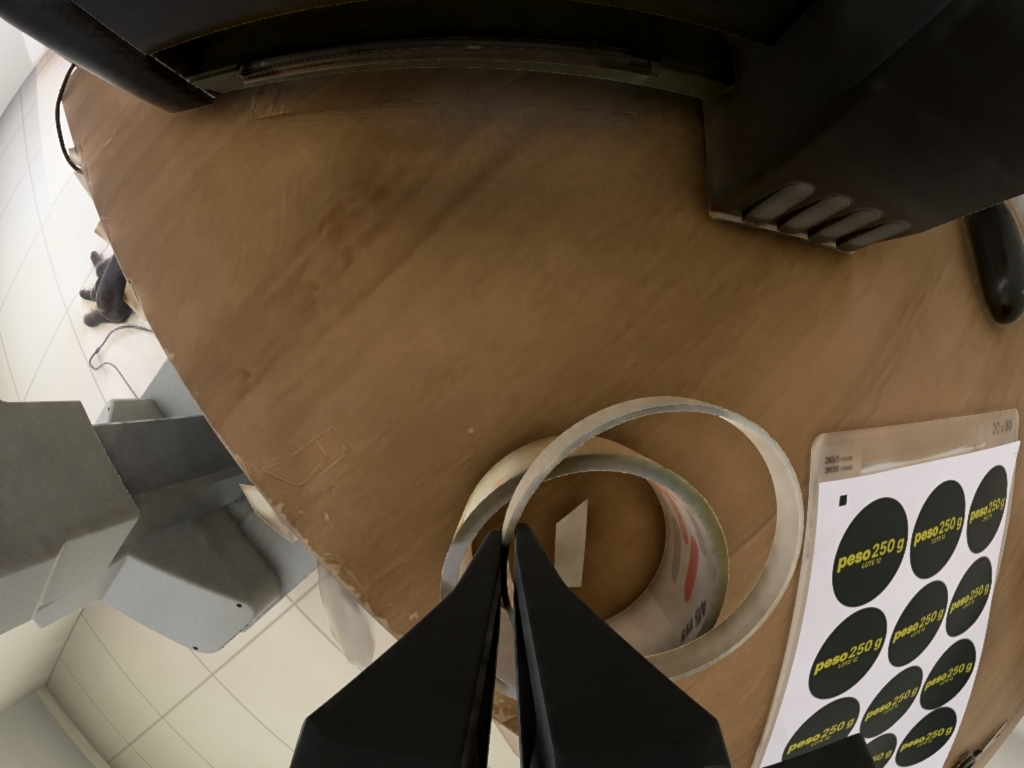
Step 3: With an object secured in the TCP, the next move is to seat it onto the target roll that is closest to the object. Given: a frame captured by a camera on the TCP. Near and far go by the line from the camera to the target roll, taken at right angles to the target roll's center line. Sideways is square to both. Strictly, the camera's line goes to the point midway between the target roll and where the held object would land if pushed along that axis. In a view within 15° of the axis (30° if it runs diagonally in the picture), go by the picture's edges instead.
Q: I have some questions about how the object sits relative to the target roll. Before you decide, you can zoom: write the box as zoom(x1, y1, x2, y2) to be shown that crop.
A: zoom(240, 148, 860, 768)
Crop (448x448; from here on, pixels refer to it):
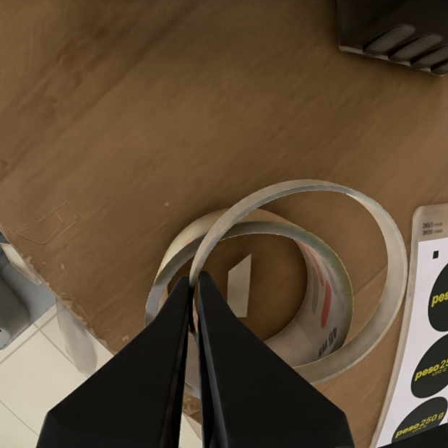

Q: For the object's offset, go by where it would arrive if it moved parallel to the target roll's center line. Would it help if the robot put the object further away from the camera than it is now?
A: Yes

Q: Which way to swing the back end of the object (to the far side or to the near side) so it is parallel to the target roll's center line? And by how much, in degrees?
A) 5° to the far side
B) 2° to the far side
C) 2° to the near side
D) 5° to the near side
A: D

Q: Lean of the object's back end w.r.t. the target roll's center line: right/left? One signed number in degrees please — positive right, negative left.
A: -3

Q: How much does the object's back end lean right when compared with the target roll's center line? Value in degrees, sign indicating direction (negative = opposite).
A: -3
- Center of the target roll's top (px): (254, 326)
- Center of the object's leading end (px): (298, 288)
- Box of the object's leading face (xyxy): [188, 180, 391, 372]
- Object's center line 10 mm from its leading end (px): (306, 300)
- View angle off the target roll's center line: 29°
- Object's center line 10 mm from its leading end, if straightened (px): (306, 297)
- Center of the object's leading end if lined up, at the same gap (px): (256, 332)
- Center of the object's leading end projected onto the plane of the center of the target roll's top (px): (294, 284)
